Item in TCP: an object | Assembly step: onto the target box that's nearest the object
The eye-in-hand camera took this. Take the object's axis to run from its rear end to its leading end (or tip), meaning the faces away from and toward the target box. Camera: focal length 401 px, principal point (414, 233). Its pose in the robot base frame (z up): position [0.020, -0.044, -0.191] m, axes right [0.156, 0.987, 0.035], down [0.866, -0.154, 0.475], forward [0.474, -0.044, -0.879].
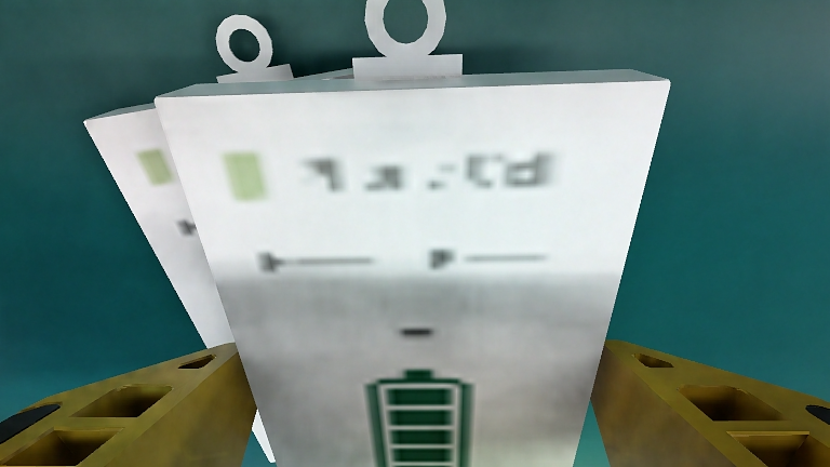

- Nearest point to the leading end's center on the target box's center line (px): (310, 367)
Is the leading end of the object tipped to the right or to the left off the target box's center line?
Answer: Right
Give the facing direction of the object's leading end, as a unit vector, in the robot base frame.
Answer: [0.00, 0.06, -1.00]
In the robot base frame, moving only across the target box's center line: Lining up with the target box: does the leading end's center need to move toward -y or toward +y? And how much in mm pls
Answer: -y, 28.8 mm
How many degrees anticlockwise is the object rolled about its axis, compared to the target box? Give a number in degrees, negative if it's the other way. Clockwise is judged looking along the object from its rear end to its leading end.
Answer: -7
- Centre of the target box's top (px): (323, 317)
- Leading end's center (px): (420, 350)
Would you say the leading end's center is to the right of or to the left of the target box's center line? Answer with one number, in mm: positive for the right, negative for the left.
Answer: 27.5
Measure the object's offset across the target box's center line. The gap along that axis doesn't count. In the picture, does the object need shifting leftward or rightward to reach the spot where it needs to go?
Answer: It needs shifting leftward.
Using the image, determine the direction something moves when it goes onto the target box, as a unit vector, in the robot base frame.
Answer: [0.00, 0.00, -1.00]
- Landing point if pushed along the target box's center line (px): (417, 302)
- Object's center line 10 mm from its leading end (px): (419, 382)
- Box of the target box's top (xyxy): [78, 59, 471, 464]
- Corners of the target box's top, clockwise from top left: (78, 119), (418, 59), (471, 437), (269, 464)
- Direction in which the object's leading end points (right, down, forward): [0.02, -0.48, 0.88]
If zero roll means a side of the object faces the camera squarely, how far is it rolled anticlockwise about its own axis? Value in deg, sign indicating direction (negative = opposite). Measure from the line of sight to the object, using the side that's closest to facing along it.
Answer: 2
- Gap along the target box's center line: 19.6 mm
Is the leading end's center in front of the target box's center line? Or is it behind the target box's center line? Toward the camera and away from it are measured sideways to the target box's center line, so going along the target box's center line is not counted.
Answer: In front
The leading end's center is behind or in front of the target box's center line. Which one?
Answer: In front
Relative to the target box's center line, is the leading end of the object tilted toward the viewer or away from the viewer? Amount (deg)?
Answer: Toward, 1°
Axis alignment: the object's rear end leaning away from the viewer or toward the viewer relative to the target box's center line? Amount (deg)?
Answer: Away, 1°
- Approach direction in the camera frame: [-0.03, -0.48, 0.88]
